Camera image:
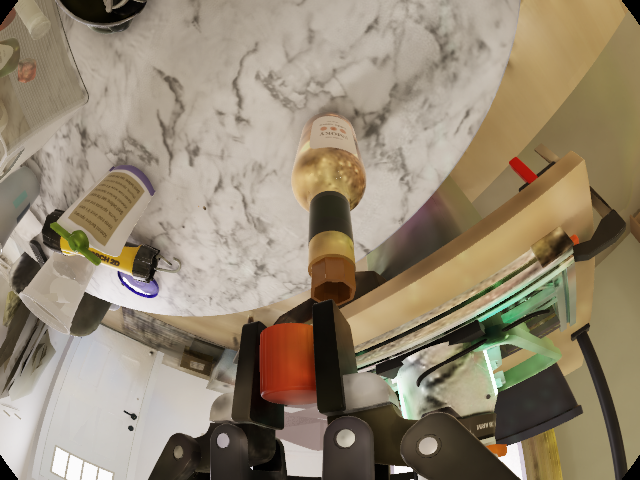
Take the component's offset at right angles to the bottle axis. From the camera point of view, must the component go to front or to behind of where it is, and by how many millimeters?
To behind, 1.9 mm

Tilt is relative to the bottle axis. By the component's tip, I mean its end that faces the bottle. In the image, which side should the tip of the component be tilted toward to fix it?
Right

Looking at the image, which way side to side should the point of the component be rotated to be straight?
Right

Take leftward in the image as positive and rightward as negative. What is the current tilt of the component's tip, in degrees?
3°

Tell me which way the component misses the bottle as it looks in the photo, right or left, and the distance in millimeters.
Left, 14.2 millimeters

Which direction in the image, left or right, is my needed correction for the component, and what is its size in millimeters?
Right, 14.2 mm

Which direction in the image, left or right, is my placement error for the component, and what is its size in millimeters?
Left, 14.2 mm
